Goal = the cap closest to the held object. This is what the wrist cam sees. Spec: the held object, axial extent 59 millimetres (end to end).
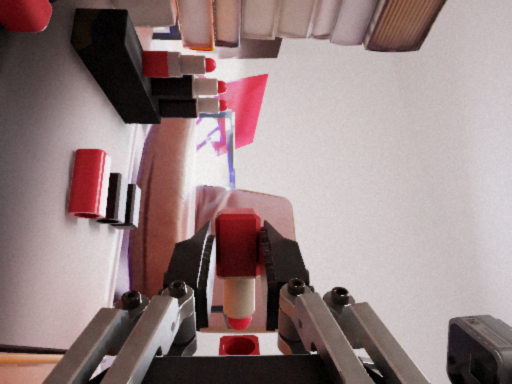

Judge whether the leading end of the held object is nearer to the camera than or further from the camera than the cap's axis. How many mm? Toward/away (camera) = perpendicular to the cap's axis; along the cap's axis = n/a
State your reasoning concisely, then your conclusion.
Leading end at (239, 328), cap at (239, 346)
Gap along the axis ≈ 12.7 mm
Pushed straight in, it lands at (239, 351)
Its miss has a component of 5.2 px nearer to the camera
Scale that way ≈ 1.18 px/mm
Offset = 5.2 / 1.18 = 4.4 mm
Answer: Nearer, 4.4 mm
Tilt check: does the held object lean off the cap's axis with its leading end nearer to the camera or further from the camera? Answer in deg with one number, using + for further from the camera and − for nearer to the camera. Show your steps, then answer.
If it were straight, the held object would be seen about 60° from end-on
It's seen about 61° from end-on
Its tail end leans 61 - 60 = 1° further from the camera, so its leading end points nearer to the camera
Answer: -1
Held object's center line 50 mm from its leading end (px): (238, 230)
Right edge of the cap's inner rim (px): (255, 346)
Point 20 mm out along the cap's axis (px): (239, 310)
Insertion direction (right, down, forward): [0.00, 0.99, 0.16]
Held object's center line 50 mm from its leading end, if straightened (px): (239, 230)
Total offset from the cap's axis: 4.4 mm
